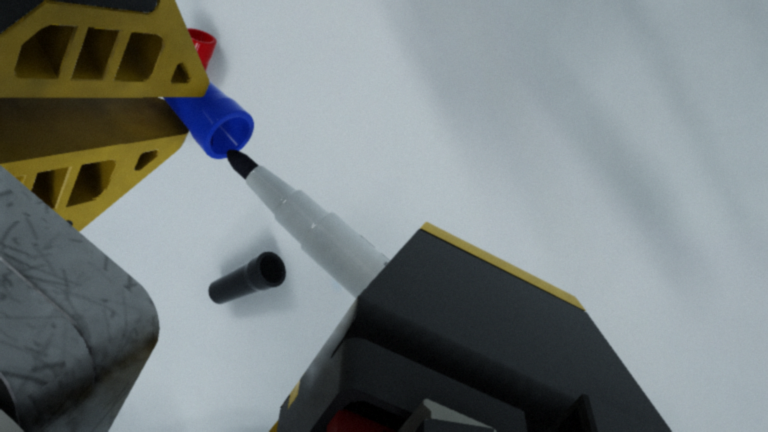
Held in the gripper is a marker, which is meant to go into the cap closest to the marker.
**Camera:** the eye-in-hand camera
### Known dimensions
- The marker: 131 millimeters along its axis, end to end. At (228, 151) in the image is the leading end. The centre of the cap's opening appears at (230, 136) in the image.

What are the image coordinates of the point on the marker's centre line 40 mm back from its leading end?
(352, 261)
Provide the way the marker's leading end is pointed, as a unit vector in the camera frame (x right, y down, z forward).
[-0.74, -0.64, 0.21]
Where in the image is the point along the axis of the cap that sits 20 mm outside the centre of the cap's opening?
(279, 188)
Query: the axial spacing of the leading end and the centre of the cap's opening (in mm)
2.8 mm
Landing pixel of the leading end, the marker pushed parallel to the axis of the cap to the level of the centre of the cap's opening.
(221, 144)
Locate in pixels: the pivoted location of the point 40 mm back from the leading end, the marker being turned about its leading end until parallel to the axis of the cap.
(332, 262)
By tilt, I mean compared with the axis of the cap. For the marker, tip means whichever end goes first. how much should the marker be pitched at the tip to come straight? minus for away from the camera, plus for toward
-14°
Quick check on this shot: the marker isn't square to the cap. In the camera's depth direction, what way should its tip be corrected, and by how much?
Away from the camera, 14°
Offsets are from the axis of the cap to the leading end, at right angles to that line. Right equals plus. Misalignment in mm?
-2.8 mm
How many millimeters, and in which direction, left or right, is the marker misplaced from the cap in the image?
2.8 mm, left
